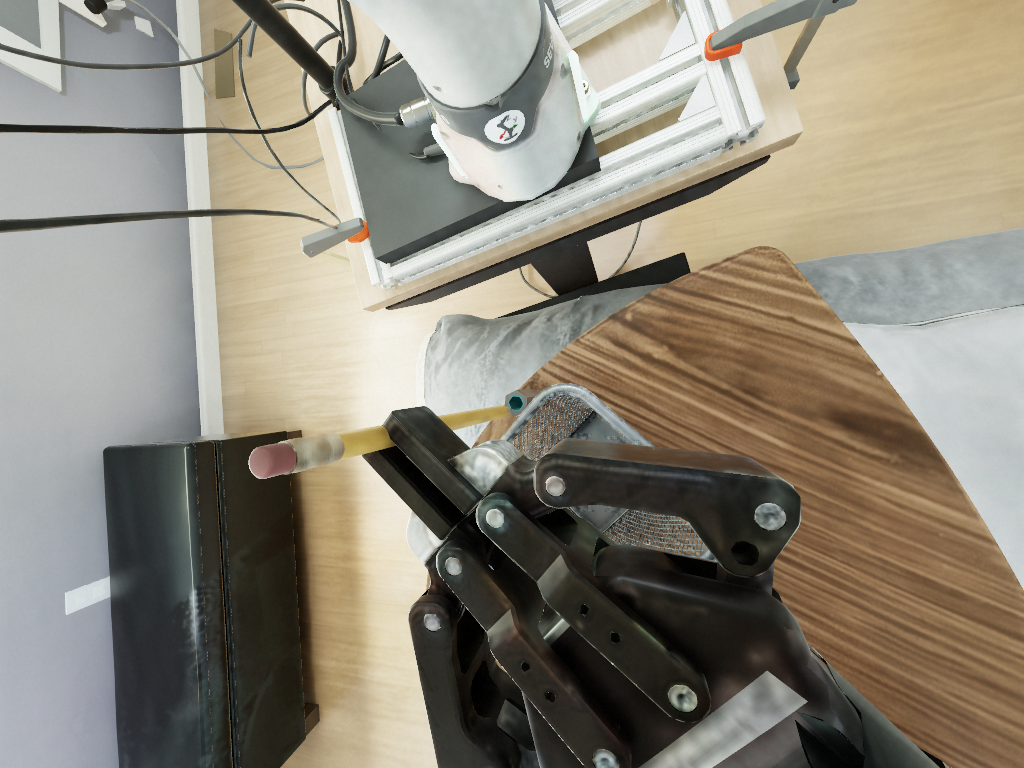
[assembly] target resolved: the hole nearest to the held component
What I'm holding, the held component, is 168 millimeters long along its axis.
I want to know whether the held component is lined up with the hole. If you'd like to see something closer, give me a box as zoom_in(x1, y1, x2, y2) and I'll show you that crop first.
zoom_in(450, 360, 550, 460)
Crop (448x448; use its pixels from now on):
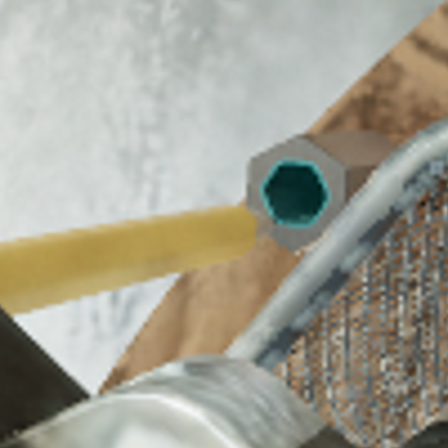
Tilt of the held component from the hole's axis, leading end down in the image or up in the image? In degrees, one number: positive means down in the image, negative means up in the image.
0
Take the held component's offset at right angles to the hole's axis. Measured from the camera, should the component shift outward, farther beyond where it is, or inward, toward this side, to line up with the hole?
Inward
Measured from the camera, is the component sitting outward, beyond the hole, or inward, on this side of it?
Outward
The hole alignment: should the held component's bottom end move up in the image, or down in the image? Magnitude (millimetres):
4 mm up
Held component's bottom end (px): [273, 221]
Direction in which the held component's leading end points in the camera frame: [0.31, 0.00, 0.95]
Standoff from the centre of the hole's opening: 7 mm
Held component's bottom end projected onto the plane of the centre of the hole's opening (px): [288, 219]
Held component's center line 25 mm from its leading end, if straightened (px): [212, 233]
